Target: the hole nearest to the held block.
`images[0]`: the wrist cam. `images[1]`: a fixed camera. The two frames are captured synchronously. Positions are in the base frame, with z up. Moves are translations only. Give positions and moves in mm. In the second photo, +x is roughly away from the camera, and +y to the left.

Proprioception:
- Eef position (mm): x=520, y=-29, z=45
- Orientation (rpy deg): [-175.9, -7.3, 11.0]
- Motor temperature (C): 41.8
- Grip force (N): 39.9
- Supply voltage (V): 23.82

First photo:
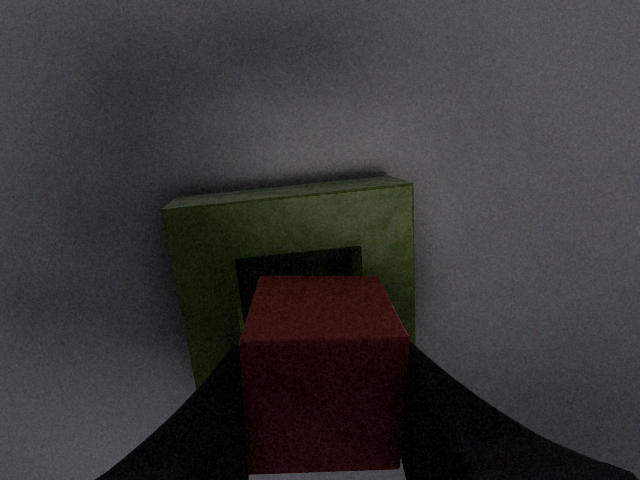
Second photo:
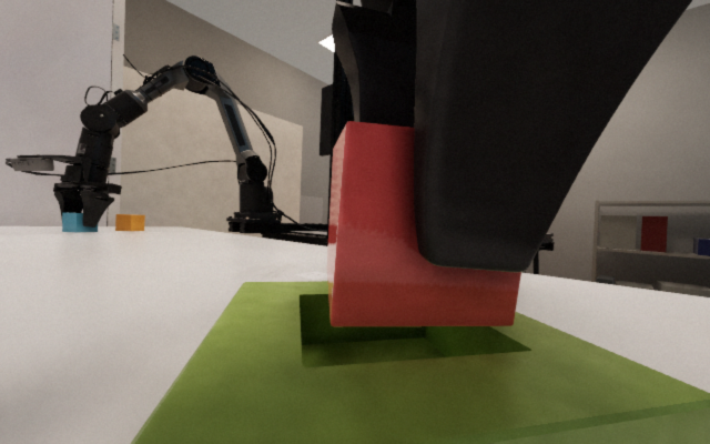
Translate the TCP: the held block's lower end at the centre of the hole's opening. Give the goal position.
x=514, y=-25, z=40
